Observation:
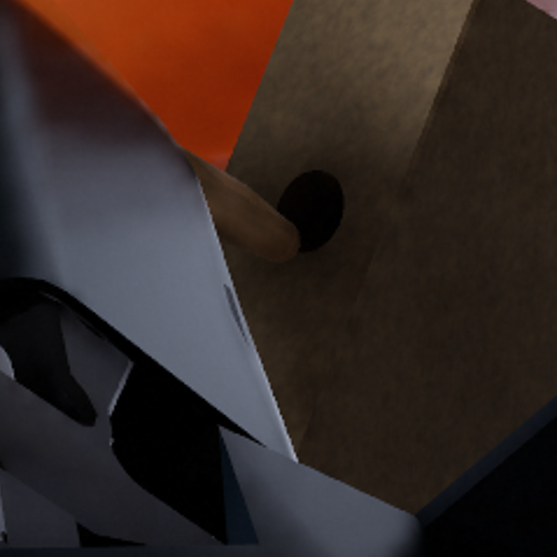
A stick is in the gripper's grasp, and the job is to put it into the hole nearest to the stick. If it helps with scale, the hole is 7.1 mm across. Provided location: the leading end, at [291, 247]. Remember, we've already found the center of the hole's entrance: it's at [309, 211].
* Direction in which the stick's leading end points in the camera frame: [0.54, 0.41, 0.73]
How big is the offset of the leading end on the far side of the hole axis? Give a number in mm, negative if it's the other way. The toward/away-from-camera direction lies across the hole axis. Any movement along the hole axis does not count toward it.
-1.0
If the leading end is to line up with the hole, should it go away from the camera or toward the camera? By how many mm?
Away, 1.0 mm
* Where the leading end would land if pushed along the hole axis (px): [301, 252]
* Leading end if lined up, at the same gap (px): [298, 206]
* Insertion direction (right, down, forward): [0.57, 0.33, 0.75]
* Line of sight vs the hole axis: 41 degrees
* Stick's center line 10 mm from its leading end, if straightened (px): [214, 215]
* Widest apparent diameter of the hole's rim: 86 px
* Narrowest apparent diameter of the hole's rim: 65 px
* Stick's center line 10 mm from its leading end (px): [218, 205]
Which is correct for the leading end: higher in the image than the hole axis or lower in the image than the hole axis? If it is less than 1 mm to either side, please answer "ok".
Lower
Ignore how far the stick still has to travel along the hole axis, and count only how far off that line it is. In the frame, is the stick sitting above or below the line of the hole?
Below
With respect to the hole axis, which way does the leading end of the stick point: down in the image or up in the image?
Down
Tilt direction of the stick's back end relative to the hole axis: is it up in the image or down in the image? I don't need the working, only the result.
Up
